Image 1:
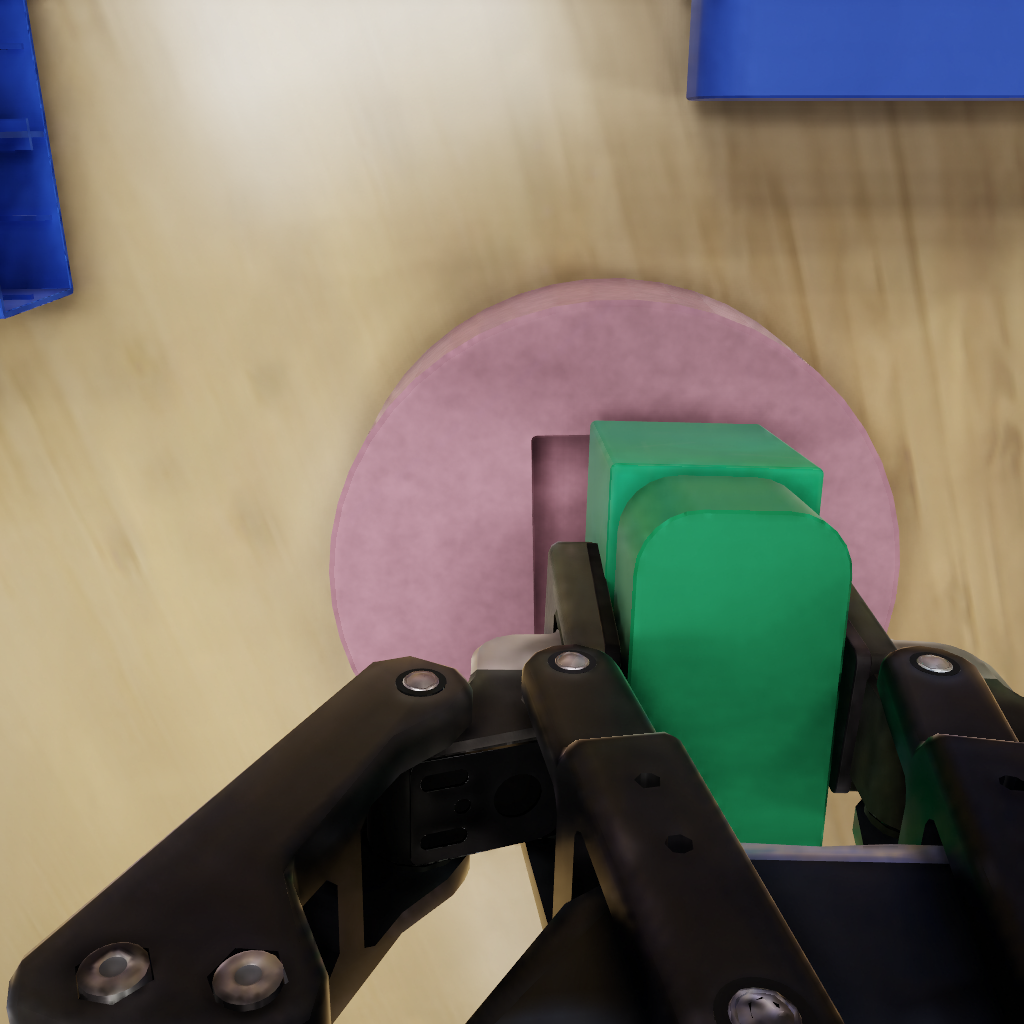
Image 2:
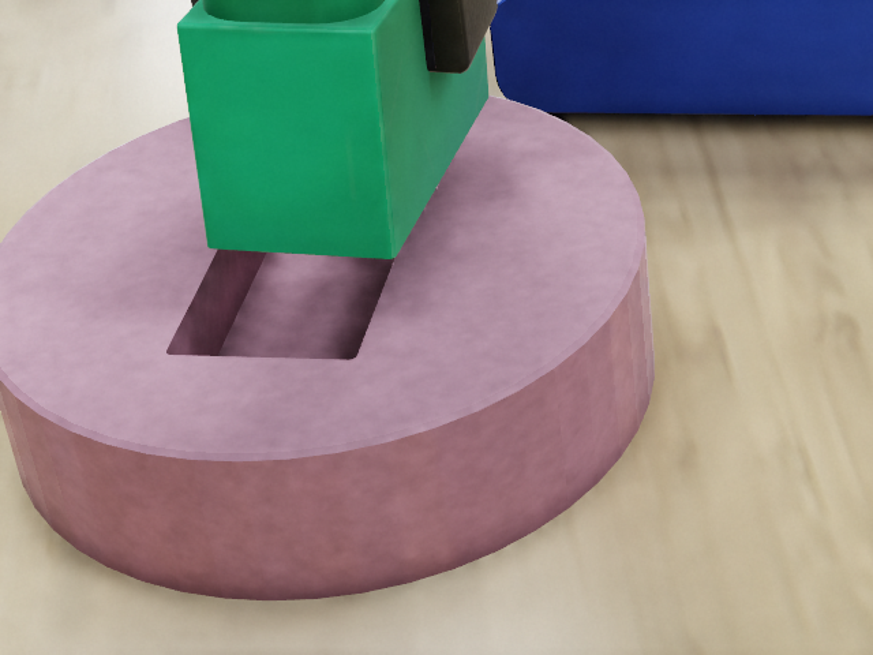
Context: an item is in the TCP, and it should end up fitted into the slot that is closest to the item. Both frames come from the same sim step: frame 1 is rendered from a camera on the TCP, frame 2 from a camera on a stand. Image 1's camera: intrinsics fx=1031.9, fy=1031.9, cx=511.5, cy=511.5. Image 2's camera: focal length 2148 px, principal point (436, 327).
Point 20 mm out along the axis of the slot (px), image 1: (620, 632)
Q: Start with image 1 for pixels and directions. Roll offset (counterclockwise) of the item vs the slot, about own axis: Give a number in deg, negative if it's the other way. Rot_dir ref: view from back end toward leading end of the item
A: -2.6
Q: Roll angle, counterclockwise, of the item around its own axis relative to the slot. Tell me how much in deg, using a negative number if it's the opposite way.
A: -2.6
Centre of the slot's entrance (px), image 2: (308, 246)
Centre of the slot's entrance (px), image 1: (612, 586)
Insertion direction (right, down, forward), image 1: [0.02, -0.35, 0.94]
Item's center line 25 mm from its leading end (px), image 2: (342, 28)
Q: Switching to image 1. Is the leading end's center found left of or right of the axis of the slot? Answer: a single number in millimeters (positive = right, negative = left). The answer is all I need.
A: 10
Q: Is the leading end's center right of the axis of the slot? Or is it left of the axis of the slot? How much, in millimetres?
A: Right, 10 mm
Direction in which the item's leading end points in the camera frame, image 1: [0.00, -0.25, 0.97]
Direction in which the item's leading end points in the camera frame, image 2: [0.07, 0.87, 0.49]
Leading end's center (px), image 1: (666, 588)
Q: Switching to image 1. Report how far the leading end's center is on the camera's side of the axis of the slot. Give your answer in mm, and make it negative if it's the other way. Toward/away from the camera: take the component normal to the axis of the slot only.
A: 3
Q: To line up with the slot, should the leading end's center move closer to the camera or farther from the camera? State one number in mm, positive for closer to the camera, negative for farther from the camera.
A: -3
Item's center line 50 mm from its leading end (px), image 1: (719, 703)
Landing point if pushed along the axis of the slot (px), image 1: (658, 561)
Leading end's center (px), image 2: (356, 167)
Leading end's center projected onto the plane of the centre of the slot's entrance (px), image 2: (366, 229)
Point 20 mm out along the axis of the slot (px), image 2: (290, 145)
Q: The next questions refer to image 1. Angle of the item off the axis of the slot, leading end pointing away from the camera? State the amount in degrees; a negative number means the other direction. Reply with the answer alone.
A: 5.5
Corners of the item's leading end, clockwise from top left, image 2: (324, 89), (490, 95), (394, 260), (205, 249)
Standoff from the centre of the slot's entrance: 12 mm
